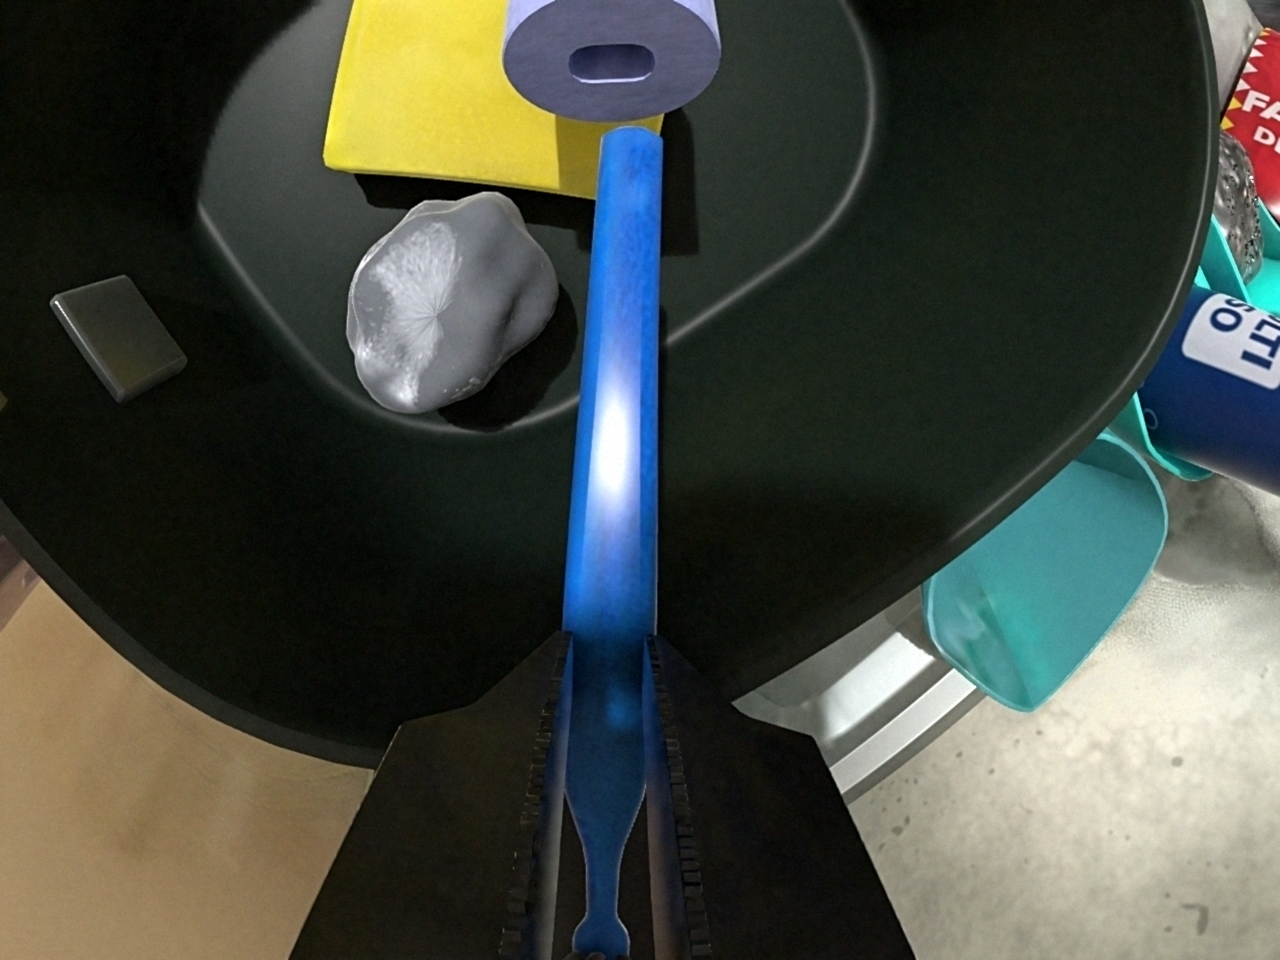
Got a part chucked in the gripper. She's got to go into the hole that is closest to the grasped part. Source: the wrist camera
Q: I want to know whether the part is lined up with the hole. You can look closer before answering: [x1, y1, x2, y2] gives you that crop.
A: [420, 0, 860, 440]
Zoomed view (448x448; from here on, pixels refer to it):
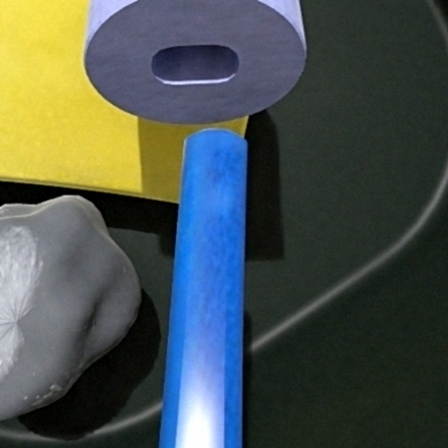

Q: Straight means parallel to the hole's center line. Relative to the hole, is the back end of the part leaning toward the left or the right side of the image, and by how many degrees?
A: Toward the left side, 4 degrees

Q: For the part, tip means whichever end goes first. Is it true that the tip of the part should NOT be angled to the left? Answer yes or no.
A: no

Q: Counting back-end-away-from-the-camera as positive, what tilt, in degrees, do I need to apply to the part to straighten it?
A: -4 degrees

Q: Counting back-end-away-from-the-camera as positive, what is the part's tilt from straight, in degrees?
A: 4 degrees

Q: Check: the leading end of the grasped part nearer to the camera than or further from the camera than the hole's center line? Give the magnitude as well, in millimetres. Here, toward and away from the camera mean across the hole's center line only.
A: 0.5 mm further

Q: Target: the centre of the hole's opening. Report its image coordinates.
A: [195, 64]

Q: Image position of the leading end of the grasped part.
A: [216, 134]

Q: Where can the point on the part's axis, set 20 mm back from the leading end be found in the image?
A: [210, 260]

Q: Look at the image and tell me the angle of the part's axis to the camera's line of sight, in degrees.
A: 59

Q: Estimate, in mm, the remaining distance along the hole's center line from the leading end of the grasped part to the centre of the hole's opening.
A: 13.8 mm

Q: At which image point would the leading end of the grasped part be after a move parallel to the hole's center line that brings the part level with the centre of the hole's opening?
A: [213, 66]
